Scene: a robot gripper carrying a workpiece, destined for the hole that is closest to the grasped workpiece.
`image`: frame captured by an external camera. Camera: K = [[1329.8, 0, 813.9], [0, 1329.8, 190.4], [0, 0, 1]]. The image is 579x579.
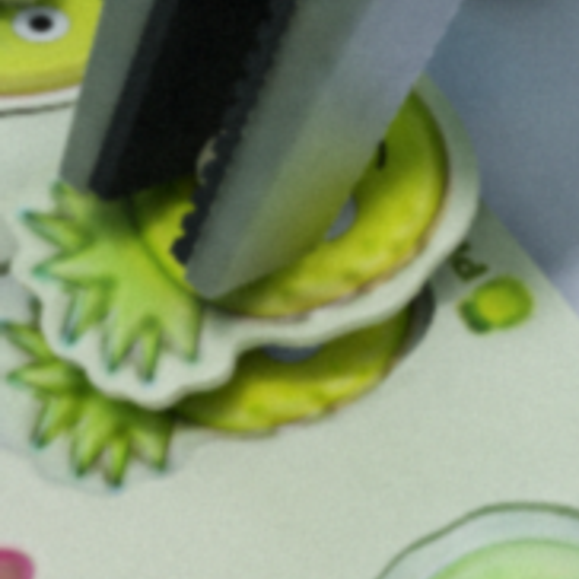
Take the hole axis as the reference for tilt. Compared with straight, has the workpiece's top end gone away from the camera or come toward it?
Toward

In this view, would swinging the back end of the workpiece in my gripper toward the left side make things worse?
Yes

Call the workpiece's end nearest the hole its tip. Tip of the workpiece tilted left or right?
Right

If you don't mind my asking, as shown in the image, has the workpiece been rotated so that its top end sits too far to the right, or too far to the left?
Its top end sits 9° too far to the left.

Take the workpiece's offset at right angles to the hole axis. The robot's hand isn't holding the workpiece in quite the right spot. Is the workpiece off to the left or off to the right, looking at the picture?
It's off to the right.

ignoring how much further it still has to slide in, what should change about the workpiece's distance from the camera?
make it closer

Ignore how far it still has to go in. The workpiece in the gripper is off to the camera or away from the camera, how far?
Away from the camera, 6.5 mm.

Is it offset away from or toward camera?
Away
